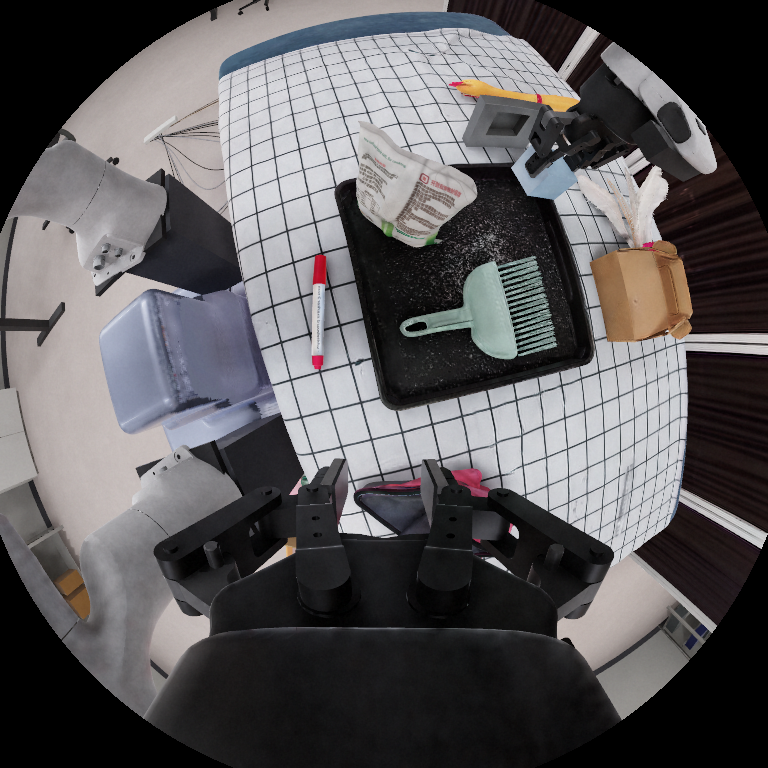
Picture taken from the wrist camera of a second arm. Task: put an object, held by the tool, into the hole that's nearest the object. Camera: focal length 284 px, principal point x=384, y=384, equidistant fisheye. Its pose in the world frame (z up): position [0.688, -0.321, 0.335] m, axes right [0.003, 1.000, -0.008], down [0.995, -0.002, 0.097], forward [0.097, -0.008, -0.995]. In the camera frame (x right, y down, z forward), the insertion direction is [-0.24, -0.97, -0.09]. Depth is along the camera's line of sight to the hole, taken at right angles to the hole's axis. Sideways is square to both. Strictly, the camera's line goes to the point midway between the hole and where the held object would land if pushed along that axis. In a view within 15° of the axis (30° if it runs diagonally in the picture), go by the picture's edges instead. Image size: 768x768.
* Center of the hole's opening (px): x=507, y=125
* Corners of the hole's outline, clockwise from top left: x=497, y=111, x=530, y=115, x=515, y=137, x=485, y=135
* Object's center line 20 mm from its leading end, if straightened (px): x=542, y=171

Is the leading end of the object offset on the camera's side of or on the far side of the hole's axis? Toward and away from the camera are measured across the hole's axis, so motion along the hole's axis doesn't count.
Camera's side

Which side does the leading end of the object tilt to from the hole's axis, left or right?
Left

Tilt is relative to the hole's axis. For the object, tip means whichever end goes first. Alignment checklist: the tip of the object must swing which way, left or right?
right

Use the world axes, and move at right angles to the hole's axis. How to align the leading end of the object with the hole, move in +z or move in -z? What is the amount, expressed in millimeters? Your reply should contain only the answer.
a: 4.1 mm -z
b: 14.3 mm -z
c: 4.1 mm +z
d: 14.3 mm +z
b

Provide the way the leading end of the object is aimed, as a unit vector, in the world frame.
[-0.97, -0.25, -0.06]

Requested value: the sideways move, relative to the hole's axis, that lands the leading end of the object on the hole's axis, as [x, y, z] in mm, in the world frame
[0.7, -2.7, -14.3]
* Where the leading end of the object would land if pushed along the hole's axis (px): x=512, y=119
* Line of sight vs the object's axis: 59 degrees
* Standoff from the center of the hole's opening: 74.3 mm
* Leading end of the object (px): x=535, y=159

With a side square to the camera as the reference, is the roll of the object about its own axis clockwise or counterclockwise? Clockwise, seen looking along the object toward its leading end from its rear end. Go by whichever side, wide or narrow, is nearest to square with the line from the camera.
Counterclockwise
